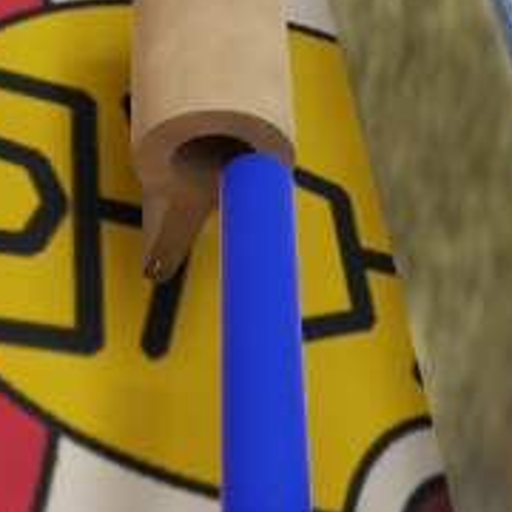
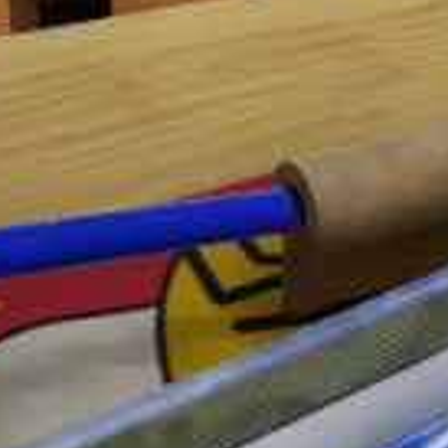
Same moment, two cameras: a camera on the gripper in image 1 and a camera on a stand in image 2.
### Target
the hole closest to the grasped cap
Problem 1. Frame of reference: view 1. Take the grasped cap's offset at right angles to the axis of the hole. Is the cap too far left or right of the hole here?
right
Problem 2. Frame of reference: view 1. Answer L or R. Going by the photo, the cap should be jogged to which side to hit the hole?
L
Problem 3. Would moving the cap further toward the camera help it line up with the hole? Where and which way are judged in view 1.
No
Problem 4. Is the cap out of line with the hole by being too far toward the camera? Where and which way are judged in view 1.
Yes
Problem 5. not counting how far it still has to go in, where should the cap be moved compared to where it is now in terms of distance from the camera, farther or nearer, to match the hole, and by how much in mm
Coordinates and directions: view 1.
farther, 1.8 mm
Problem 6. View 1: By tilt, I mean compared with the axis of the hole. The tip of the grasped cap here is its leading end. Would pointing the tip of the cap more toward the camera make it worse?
No
